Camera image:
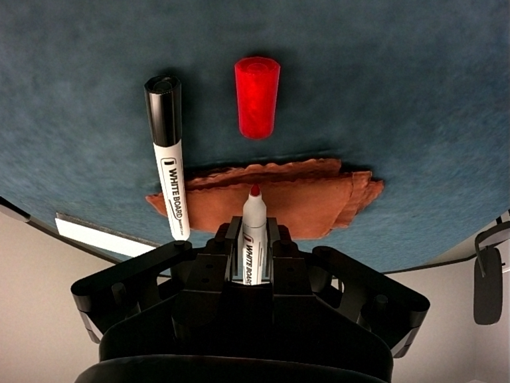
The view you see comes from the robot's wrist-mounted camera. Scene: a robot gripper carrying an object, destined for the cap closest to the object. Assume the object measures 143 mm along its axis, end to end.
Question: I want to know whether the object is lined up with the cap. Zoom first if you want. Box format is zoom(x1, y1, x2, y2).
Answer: zoom(170, 80, 330, 240)
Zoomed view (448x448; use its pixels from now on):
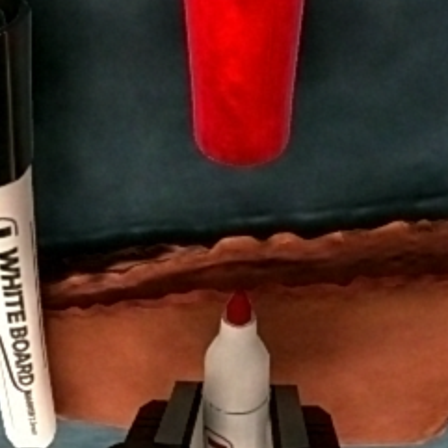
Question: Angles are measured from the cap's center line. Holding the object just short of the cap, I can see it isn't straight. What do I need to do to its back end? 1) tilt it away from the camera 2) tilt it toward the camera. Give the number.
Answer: 1
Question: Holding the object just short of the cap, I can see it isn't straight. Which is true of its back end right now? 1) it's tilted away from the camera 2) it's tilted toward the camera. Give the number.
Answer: 2
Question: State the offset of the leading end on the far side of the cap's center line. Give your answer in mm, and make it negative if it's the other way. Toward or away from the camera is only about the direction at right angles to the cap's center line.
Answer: -8
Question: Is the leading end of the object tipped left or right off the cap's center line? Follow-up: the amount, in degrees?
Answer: right, 1 deg
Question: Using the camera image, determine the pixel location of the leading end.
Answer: (239, 292)
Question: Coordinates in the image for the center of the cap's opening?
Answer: (241, 136)
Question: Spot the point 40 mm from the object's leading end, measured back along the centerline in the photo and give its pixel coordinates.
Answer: (234, 431)
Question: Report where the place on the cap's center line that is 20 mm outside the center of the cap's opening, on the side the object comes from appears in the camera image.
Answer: (240, 224)
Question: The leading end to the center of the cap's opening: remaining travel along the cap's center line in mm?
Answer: 29 mm
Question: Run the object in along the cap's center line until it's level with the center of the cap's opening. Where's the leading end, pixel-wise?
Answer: (242, 169)
